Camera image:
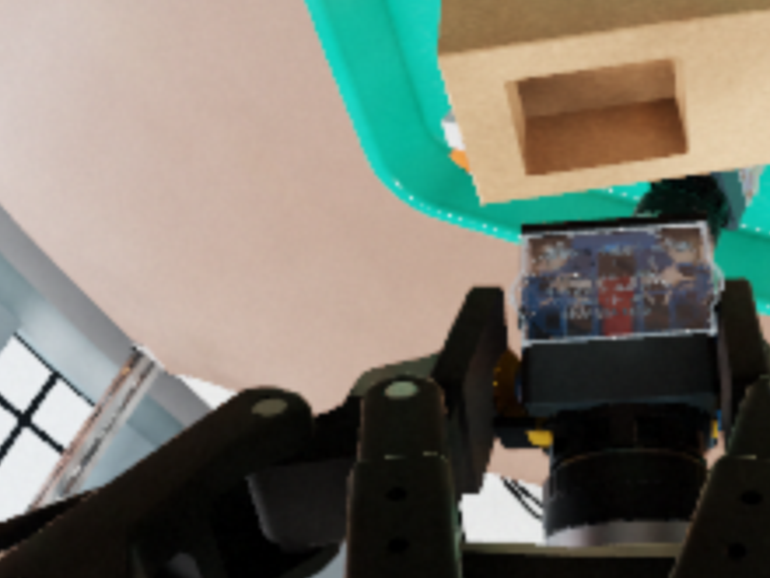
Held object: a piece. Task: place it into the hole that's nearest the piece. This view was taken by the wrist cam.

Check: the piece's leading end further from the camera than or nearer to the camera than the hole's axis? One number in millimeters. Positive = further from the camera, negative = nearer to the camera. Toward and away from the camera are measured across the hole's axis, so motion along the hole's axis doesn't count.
2
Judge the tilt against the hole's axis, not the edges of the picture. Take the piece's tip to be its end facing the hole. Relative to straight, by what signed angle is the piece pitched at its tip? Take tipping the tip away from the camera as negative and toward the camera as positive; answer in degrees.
+6°
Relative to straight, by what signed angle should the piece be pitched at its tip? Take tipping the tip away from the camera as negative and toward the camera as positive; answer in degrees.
-6°
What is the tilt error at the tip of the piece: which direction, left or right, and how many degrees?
Right, 4°
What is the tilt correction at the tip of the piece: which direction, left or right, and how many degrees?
Left, 4°
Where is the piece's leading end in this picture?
(618, 257)
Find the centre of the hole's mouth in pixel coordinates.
(600, 119)
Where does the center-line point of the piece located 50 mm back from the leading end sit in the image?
(630, 503)
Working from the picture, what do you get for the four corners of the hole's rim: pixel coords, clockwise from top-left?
(503, 81), (683, 55), (689, 154), (526, 177)
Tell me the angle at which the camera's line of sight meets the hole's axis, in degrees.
43°
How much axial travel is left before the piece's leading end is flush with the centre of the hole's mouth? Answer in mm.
38 mm
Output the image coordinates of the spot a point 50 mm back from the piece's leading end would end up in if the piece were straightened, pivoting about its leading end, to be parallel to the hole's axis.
(651, 491)
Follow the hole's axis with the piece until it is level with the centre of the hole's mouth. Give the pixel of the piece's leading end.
(601, 124)
